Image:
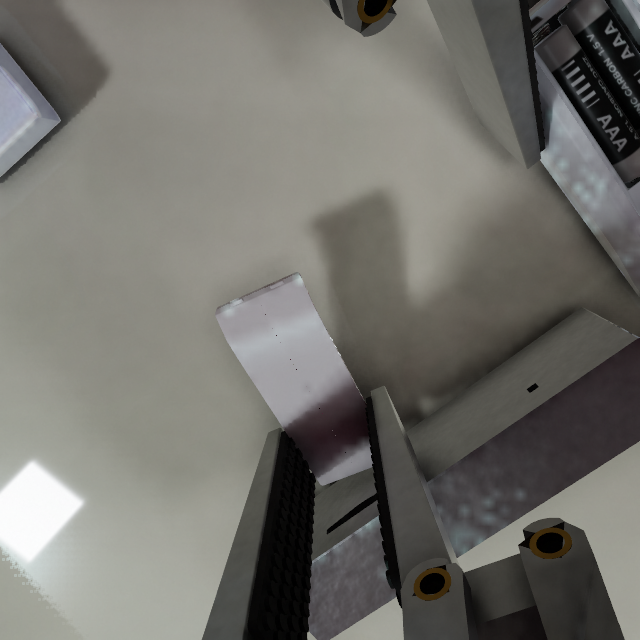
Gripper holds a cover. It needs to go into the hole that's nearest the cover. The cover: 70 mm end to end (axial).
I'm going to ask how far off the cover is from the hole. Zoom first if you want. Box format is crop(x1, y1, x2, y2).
crop(110, 230, 500, 620)
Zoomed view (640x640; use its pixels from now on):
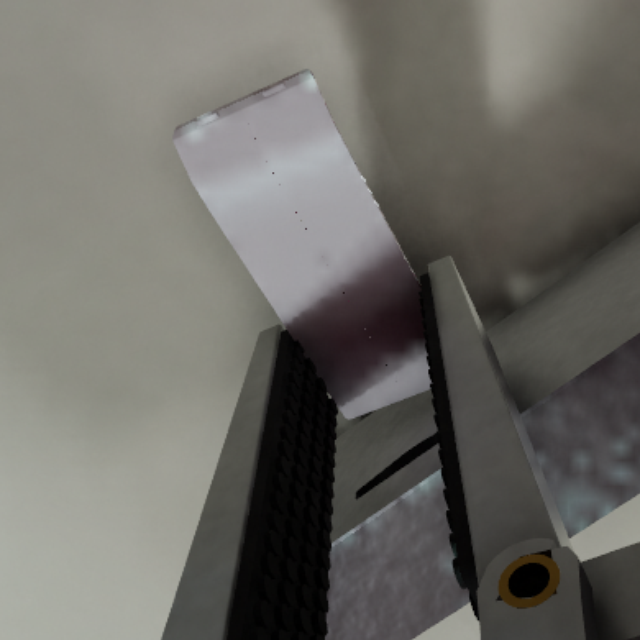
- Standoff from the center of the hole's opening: 4.1 mm
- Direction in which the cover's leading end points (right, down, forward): [0.41, 0.79, 0.46]

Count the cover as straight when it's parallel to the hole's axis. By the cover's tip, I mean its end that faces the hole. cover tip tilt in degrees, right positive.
-8

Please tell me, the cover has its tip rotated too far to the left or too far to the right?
Too far to the left.
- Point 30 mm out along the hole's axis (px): (304, 335)

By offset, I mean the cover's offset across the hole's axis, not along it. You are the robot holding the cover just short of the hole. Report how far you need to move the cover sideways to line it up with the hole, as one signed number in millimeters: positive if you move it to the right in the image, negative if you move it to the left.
-6.8 mm
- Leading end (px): (406, 394)
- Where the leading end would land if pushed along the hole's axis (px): (419, 409)

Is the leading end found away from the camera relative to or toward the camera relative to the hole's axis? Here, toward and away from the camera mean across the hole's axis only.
Away

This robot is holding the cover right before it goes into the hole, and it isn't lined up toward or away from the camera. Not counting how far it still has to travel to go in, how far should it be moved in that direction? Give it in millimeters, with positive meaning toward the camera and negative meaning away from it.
+12.0 mm
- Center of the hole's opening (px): (411, 455)

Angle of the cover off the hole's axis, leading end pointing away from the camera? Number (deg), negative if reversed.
21

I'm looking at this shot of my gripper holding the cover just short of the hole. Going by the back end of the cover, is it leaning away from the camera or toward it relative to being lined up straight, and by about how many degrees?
Toward the camera, 21°
